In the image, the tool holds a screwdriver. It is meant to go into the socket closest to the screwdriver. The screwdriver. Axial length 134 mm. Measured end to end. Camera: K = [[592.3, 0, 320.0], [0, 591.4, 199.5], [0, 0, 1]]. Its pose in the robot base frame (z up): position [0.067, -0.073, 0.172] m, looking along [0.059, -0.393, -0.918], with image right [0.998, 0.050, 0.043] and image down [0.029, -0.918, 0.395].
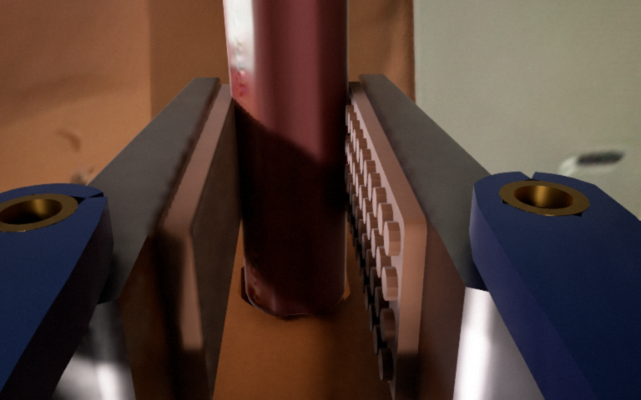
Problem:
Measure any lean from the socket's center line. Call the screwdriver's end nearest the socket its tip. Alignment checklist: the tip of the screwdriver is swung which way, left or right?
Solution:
right

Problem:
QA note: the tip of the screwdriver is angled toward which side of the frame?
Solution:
Right

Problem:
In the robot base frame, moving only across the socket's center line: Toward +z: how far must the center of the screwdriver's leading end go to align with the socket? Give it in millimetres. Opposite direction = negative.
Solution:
-5

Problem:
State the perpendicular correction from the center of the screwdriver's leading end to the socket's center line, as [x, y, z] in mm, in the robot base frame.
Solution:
[-0.4, 0.0, -5.4]

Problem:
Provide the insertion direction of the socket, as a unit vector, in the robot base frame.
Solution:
[0.00, -1.00, 0.00]

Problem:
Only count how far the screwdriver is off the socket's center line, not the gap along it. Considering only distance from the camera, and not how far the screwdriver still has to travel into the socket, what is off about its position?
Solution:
It is too close to the camera

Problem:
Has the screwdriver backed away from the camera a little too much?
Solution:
No

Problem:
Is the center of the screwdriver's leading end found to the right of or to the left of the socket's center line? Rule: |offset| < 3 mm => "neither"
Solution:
neither

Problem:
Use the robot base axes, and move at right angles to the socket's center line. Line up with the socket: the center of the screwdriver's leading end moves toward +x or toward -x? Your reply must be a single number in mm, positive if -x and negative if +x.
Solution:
0

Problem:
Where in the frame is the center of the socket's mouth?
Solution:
(295, 280)

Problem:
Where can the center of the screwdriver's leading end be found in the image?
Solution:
(297, 292)

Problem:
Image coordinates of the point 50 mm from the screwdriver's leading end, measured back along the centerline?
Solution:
(287, 8)

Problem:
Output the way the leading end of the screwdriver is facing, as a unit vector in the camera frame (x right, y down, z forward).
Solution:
[0.01, 0.92, 0.40]

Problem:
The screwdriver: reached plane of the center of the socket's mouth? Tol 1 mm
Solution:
Yes

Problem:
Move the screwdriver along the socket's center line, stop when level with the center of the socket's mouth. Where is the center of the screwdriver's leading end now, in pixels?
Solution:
(297, 295)

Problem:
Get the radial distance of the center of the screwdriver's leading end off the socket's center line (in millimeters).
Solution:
5 mm
